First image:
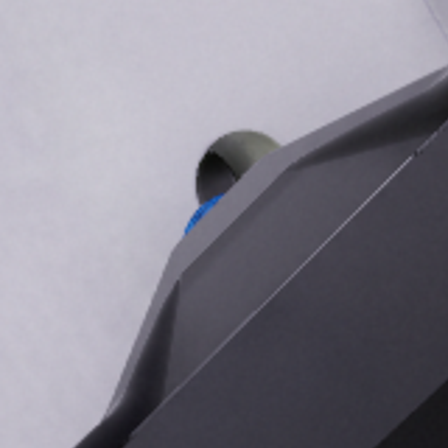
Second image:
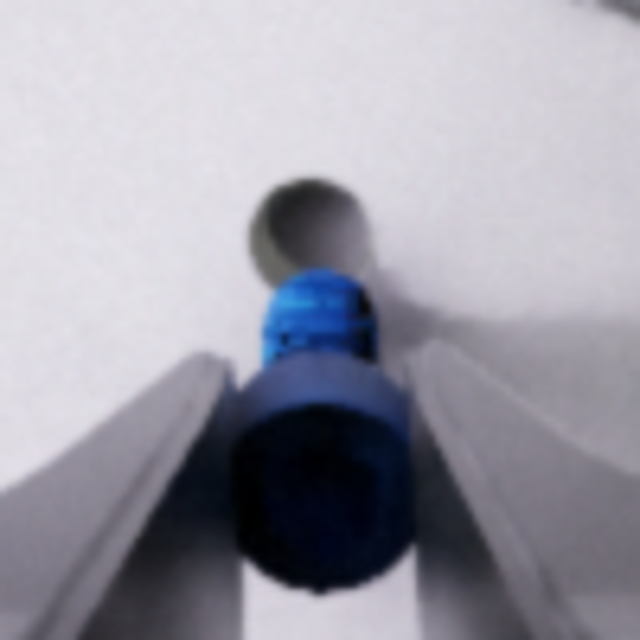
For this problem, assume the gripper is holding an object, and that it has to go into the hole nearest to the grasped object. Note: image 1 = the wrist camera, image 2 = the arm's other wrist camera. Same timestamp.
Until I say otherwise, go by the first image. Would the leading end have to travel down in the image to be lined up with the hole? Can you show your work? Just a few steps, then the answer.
Leading end at (227, 240), hole at (248, 184)
Gap along the axis ≈ 1.9 mm
Pushed straight in, it lands at (219, 241)
Its miss has a component of 51.8 px down in the image
Scale that way ≈ 11.81 px/mm
Offset = 51.8 / 11.81 = 4.4 mm
Answer: no
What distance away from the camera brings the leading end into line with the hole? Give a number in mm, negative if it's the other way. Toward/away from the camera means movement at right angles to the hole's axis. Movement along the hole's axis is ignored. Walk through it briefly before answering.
Leading end at (227, 240), hole at (248, 184)
Gap along the axis ≈ 1.9 mm
Pushed straight in, it lands at (219, 241)
Its miss has a component of 37.2 px toward the camera
Scale that way ≈ 10.96 px/mm
Offset = 37.2 / 10.96 = 3.4 mm
Answer: 3.4
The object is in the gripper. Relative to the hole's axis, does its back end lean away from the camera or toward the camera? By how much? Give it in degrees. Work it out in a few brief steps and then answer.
Leading end at (227, 240)
10 mm back along its center line: (263, 259)
If it were straight, that would be at (272, 234)
The difference has a component of 12.2 px toward the camera
At about 11.68 px/mm, that's 12.2 / 11.68 = 1.0 mm
Its back end leans asin(1.0 / 10) = 6° that way, so its leading end points away from the camera
Answer: toward, 6°
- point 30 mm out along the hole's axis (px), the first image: (400, 155)
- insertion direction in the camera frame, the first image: [-0.30, 0.14, 0.94]
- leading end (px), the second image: (320, 319)
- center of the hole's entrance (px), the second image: (311, 241)
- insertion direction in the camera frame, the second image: [0.12, -0.09, 0.99]
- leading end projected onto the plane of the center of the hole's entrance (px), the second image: (321, 315)
